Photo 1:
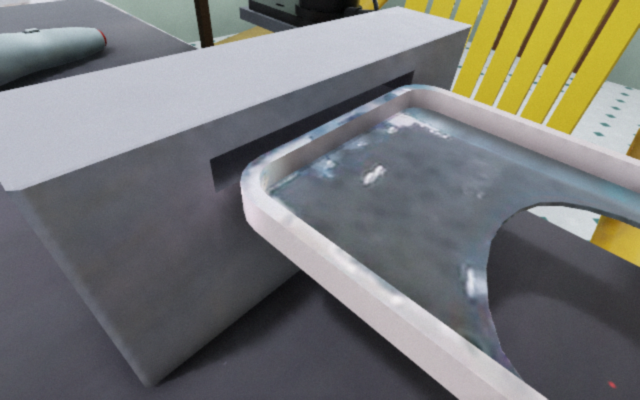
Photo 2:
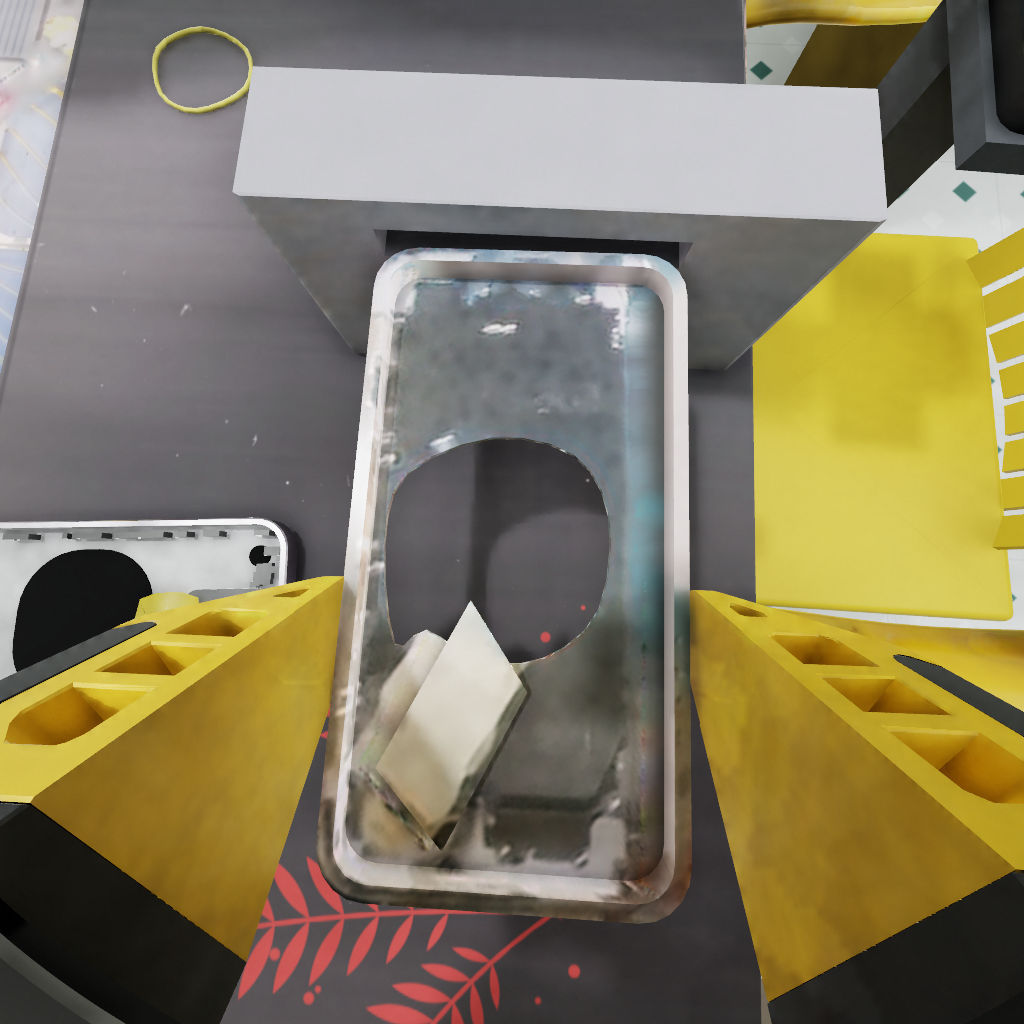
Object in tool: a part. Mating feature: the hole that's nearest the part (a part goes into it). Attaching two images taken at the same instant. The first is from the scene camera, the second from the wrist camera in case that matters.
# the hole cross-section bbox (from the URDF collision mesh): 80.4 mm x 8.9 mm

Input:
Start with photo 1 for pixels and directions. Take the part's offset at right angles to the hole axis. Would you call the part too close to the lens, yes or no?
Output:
No

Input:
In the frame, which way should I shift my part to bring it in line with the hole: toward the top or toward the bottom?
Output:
top

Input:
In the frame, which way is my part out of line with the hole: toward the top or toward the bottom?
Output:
bottom
